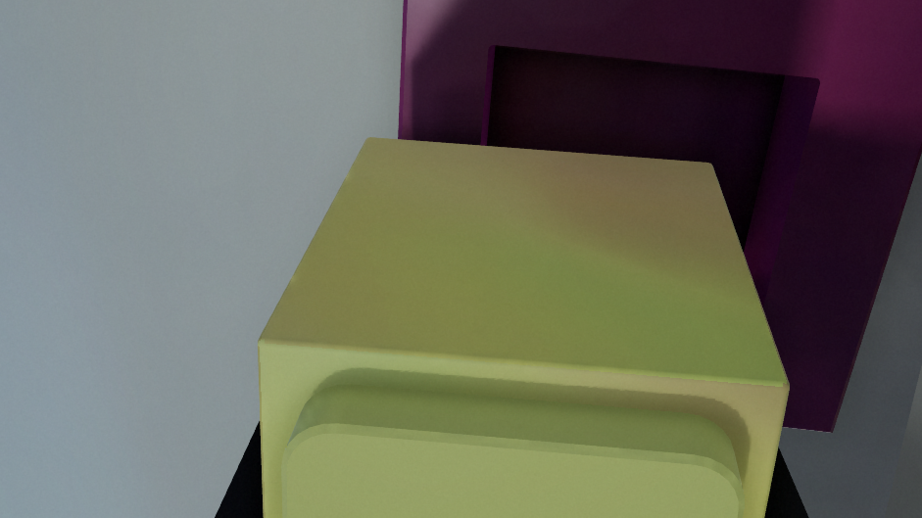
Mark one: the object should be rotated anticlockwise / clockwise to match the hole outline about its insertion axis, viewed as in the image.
clockwise
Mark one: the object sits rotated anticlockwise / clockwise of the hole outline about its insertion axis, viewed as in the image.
anticlockwise
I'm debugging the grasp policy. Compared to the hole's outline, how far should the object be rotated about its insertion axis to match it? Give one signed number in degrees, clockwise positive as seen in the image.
2°
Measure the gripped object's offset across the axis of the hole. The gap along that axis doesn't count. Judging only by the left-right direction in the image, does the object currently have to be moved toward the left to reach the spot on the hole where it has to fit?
No
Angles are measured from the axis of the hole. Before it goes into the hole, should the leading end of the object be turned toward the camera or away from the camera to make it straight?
toward
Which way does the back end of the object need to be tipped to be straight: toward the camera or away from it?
The back end needs to be tipped away from the camera.
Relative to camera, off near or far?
Far
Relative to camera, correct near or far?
Near
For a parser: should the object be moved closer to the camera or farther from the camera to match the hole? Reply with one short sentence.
It should be moved closer to the camera.
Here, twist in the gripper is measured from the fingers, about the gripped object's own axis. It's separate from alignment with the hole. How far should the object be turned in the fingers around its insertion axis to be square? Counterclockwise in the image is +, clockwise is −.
8°
